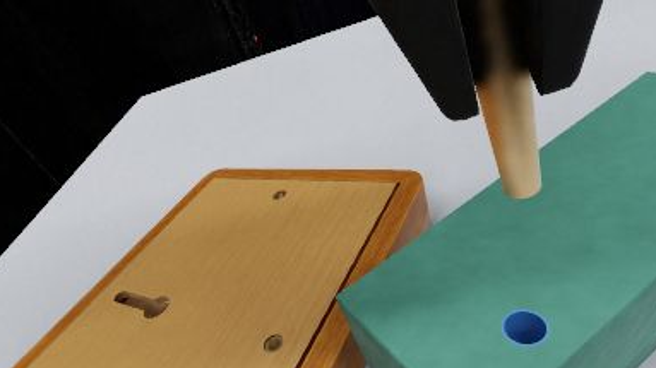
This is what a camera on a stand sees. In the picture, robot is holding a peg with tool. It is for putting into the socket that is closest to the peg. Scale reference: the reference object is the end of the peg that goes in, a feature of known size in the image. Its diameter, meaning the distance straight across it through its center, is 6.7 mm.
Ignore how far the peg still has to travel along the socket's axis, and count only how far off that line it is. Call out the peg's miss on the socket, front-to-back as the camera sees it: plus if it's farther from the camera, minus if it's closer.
+2.2 mm
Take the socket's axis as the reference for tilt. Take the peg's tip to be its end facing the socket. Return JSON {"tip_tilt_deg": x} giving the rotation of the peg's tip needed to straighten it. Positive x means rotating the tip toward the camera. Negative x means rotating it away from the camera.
{"tip_tilt_deg": 4}
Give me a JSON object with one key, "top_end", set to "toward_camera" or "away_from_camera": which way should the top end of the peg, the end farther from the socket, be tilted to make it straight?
{"top_end": "away_from_camera"}
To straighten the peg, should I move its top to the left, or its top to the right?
Top to the right
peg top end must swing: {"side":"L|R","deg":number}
{"side":"R","deg":7}
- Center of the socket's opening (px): (524, 327)
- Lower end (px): (522, 186)
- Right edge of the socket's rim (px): (546, 329)
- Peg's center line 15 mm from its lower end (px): (505, 95)
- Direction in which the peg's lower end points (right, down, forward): [0.42, 0.65, 0.63]
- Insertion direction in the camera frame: [0.30, 0.70, 0.65]
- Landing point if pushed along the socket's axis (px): (522, 317)
